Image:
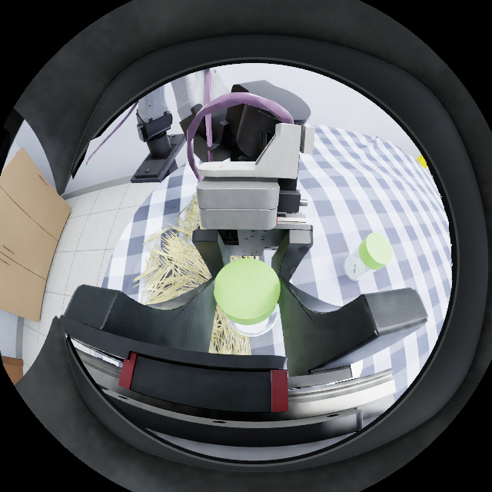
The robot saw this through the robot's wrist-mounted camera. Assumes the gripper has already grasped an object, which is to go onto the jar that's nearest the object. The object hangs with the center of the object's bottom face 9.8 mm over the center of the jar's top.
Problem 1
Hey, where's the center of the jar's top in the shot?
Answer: (252, 308)
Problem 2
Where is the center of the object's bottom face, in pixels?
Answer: (247, 296)
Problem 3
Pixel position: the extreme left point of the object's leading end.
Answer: (218, 296)
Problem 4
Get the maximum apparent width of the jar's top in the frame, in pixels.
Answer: 52 px
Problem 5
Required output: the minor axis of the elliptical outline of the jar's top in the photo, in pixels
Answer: 50 px
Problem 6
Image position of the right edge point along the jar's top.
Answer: (278, 307)
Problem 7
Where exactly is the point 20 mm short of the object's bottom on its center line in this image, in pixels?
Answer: (246, 287)
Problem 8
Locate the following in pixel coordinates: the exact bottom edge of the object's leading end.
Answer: (247, 325)
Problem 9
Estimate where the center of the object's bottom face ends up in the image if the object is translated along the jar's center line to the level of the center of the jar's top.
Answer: (247, 298)
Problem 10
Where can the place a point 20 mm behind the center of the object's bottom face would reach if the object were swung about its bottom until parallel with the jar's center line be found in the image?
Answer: (247, 290)
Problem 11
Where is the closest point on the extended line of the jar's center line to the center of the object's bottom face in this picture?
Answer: (252, 306)
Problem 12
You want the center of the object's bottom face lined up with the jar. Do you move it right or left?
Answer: right
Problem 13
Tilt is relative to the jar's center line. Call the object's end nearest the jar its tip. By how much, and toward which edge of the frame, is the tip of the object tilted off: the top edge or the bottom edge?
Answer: 8° toward the bottom edge
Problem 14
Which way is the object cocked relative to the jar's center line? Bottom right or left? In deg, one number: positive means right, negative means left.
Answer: 2
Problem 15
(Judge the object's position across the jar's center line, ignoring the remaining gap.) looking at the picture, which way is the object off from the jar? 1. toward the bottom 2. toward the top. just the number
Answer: 2
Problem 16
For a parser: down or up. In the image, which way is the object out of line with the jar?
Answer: up
